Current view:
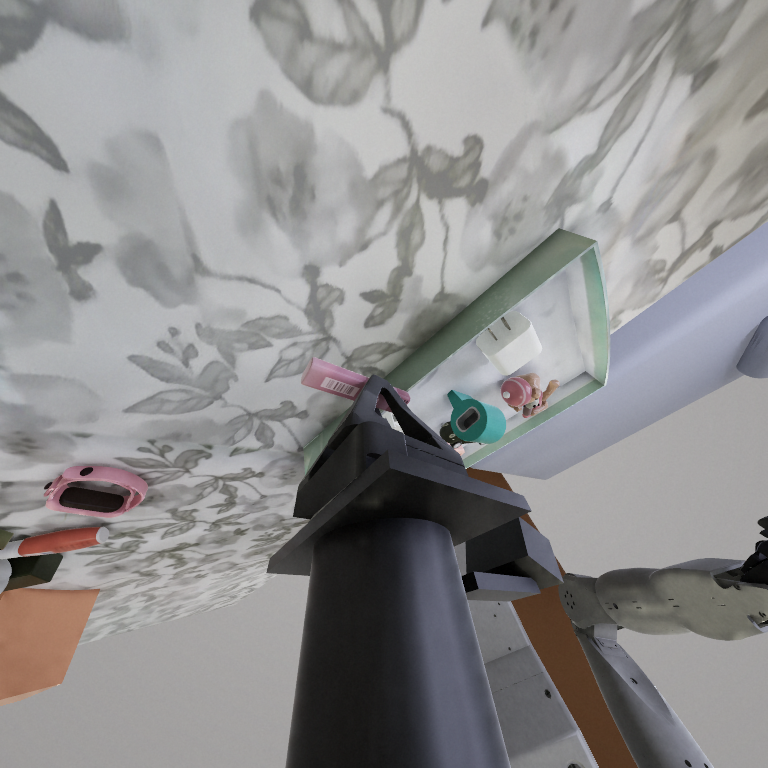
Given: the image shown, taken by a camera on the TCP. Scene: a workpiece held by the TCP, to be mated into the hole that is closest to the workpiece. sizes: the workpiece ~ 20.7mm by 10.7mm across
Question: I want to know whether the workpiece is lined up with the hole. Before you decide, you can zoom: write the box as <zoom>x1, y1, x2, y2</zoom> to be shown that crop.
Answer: <zoom>330, 270, 580, 520</zoom>
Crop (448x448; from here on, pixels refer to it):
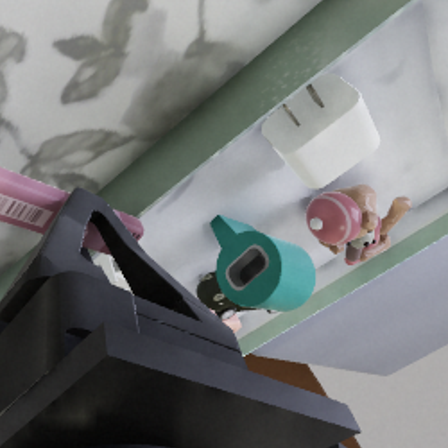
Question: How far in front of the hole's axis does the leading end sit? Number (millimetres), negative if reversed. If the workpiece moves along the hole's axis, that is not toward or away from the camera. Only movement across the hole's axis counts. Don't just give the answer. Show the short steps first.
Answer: Leading end at (131, 239), hole at (246, 267)
Gap along the axis ≈ 82.4 mm
Pushed straight in, it lands at (242, 266)
Its miss has a component of 4.4 px away from the viewer
Scale that way ≈ 1.58 px/mm
Offset = 4.4 / 1.58 = 2.8 mm
So: -2.8
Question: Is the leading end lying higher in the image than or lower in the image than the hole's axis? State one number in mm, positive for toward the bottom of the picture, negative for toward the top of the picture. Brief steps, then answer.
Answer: Leading end at (131, 239), hole at (246, 267)
Gap along the axis ≈ 82.4 mm
Pushed straight in, it lands at (242, 266)
Its miss has a component of 0.6 px toward the top of the picture
Scale that way ≈ 1.81 px/mm
Offset = 0.6 / 1.81 = 0.3 mm
So: -0.3
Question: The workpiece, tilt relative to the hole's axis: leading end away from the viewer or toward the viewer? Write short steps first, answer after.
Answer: If it were straight, the workpiece would be seen about 50° from end-on
It's seen about 54° from end-on
Its tail end leans 54 - 50 = 4° away from the viewer, so its leading end points toward the viewer
So: Toward
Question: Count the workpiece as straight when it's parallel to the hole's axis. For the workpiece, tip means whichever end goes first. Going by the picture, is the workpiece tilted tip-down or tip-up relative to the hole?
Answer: tip-down
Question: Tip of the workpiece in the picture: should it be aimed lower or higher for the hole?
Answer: higher
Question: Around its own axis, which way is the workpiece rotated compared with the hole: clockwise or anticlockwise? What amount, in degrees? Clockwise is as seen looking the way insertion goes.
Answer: Clockwise, 2°
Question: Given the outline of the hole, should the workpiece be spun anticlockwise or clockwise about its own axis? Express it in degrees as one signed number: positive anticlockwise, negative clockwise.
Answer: 2
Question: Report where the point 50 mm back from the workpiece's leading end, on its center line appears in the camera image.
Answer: (32, 205)
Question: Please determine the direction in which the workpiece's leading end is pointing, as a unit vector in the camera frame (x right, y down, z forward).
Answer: [0.81, 0.31, 0.49]
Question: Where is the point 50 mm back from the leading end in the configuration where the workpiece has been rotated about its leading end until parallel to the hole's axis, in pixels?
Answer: (33, 216)
